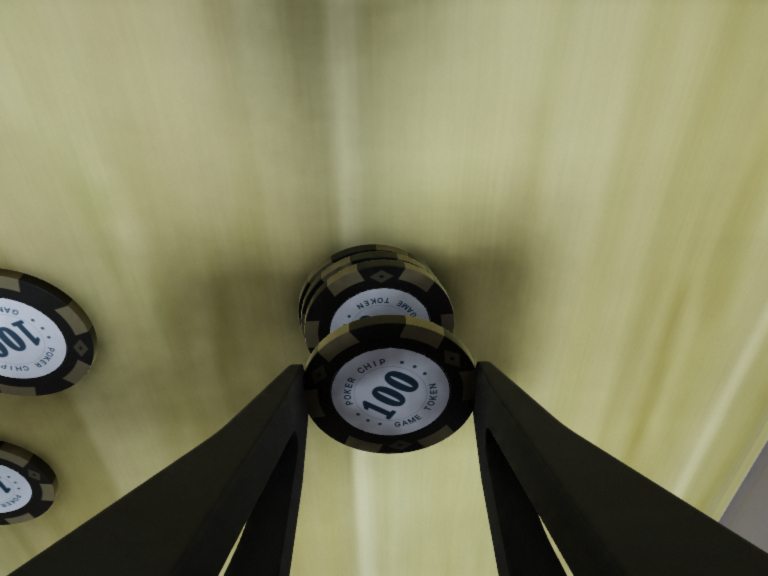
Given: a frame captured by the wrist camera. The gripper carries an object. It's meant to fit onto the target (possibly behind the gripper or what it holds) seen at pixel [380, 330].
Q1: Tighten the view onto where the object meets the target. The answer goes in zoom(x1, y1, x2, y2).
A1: zoom(230, 220, 540, 530)
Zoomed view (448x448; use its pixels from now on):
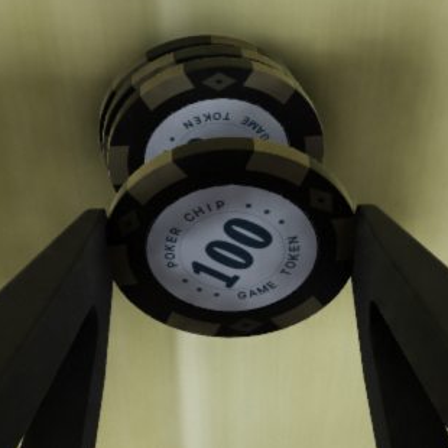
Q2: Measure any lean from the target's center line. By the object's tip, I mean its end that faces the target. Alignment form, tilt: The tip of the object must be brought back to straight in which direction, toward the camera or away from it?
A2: The tip must be brought back 2° toward the camera.
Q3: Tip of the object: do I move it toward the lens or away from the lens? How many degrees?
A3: Toward the lens, 2°
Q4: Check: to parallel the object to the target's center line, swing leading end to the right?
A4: No
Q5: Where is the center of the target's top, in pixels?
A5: (217, 160)
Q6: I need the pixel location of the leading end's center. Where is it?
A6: (231, 238)
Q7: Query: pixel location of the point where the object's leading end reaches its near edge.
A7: (214, 136)
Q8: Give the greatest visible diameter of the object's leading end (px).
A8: 250 px
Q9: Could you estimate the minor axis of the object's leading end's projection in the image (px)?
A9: 186 px
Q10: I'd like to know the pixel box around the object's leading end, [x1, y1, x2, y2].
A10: [106, 136, 356, 323]
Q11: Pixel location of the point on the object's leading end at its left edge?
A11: (109, 251)
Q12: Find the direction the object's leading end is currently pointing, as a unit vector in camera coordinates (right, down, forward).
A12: [-0.01, -0.53, 0.85]
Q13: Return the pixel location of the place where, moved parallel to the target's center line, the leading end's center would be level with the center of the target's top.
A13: (218, 161)
